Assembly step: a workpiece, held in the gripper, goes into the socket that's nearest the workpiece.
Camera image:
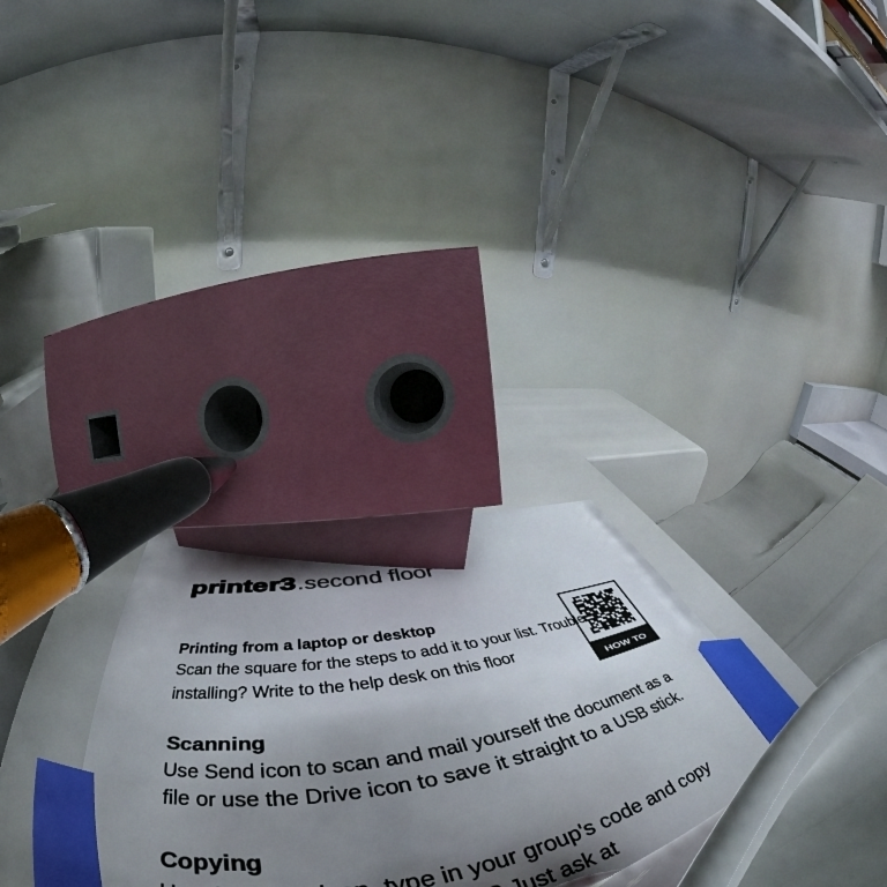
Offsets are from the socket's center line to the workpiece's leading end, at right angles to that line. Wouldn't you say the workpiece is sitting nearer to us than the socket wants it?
No

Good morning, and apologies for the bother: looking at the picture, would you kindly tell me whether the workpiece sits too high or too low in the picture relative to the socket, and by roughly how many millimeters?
Too low, by 9.9 mm

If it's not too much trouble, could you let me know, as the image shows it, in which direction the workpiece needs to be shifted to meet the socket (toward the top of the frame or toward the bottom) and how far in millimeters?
Toward the top of the frame, 9.9 mm

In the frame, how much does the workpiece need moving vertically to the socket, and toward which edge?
9.9 mm, toward the top edge
